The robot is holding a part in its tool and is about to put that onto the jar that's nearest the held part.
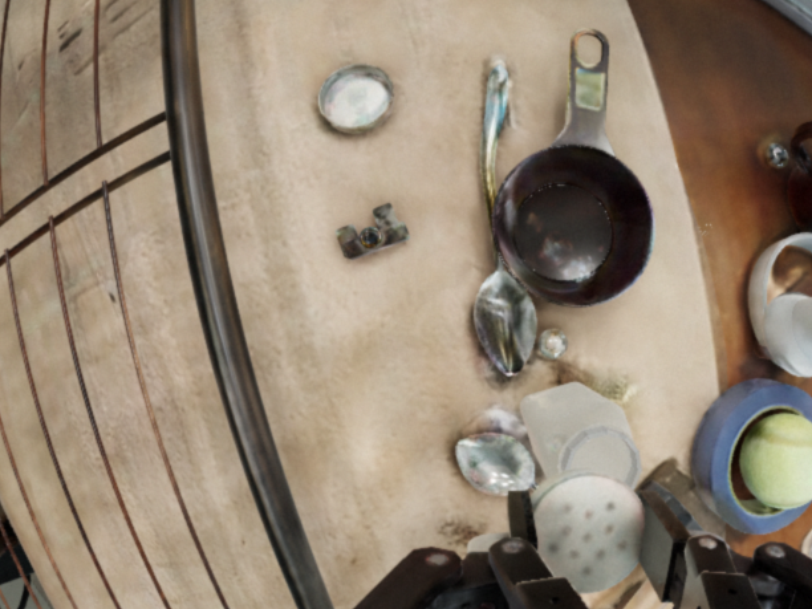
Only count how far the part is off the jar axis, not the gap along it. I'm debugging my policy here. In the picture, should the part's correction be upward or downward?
Upward
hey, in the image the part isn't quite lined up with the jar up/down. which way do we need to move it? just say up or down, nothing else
up
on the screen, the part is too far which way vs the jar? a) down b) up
a
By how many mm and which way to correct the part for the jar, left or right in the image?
22.3 mm right
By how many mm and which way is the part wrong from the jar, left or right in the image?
22.3 mm left
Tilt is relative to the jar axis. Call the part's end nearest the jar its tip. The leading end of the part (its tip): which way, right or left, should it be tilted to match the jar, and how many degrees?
Left, 3°
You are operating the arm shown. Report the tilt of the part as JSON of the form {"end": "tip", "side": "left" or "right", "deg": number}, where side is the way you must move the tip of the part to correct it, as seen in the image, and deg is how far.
{"end": "tip", "side": "left", "deg": 3}
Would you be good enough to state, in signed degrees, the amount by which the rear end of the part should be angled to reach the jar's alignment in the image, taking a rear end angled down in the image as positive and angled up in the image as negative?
+12°
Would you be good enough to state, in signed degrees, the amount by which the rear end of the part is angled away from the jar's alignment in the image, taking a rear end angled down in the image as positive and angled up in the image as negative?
-12°
